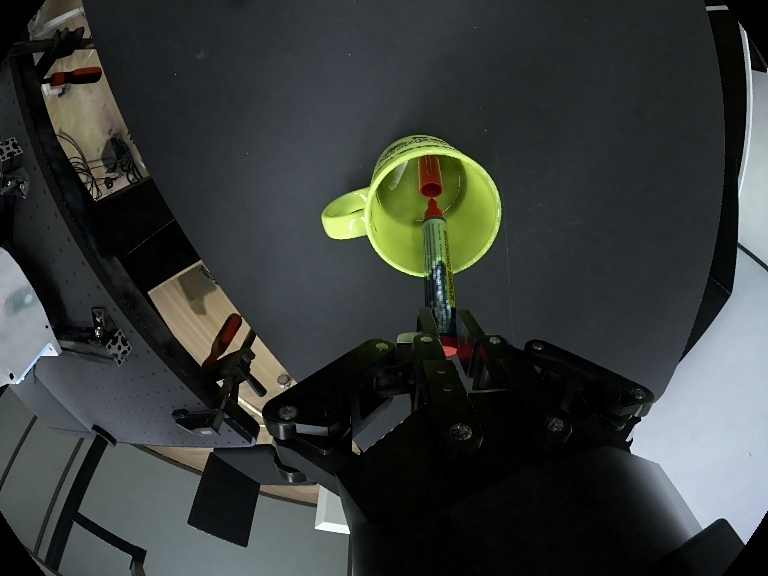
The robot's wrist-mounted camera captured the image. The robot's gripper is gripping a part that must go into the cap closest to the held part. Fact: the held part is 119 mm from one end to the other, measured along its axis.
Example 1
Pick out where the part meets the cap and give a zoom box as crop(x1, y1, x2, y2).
crop(400, 150, 500, 250)
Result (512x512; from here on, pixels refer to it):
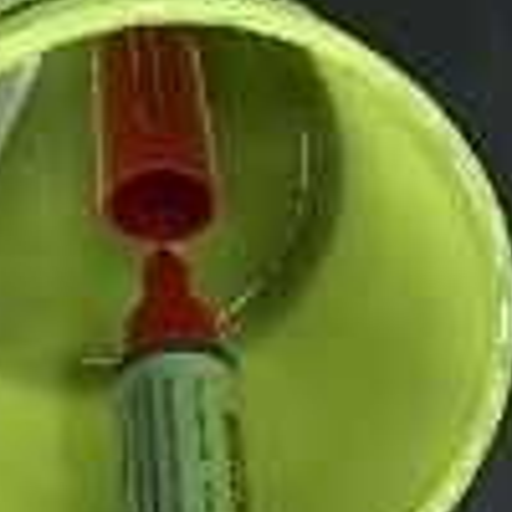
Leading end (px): (162, 246)
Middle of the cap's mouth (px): (160, 205)
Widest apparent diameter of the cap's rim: 101 px
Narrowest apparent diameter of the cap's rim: 68 px
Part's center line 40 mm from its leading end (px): (182, 450)
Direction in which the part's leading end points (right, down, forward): [0.04, -0.85, 0.52]
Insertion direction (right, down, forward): [0.03, -0.91, 0.42]
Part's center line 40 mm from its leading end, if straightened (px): (180, 470)
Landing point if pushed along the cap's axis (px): (159, 212)
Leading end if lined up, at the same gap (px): (163, 239)
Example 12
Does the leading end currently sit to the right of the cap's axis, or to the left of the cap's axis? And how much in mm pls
0 mm
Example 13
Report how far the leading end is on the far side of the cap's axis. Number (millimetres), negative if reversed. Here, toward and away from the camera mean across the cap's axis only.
2
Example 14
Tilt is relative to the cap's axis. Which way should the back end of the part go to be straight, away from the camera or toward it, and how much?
Away from the camera, 6 degrees.
